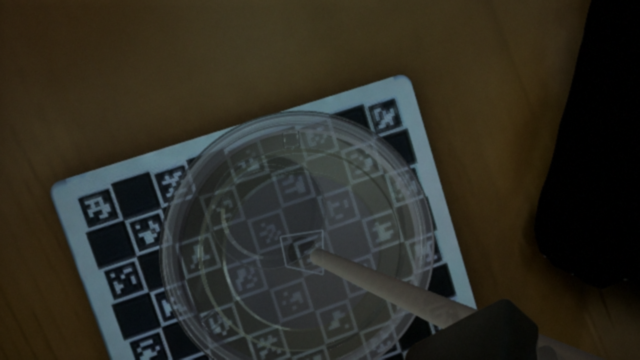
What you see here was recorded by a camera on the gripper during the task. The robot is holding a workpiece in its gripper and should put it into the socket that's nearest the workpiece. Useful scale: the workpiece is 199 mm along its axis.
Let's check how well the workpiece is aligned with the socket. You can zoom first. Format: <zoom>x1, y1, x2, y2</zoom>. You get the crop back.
<zoom>270, 210, 370, 310</zoom>
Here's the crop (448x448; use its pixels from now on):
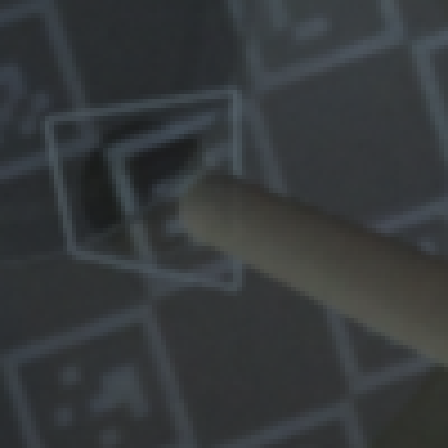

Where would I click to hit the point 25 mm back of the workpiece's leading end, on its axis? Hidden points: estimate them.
[293, 242]

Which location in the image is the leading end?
[215, 208]

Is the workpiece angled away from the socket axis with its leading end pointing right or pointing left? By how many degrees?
Left, 4°

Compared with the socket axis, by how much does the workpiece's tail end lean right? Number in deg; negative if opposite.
4

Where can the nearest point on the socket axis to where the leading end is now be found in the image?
[172, 192]

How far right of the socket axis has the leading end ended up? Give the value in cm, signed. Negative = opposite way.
0.35

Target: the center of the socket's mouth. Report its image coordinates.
[168, 187]

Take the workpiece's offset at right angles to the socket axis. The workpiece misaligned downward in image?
Yes

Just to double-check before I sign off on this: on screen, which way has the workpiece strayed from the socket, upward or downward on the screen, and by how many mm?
Downward, 1.3 mm

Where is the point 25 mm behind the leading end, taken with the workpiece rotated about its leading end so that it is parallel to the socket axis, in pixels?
[270, 270]

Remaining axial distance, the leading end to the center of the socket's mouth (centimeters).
Can't tell exactly from nearly end-on: roughly 0.00 to 1.40 cm. A look from the side would settle it.

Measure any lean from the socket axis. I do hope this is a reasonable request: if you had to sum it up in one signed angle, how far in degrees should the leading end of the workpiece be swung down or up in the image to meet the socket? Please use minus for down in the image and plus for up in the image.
+4°

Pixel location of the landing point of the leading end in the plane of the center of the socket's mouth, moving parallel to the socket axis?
[211, 202]
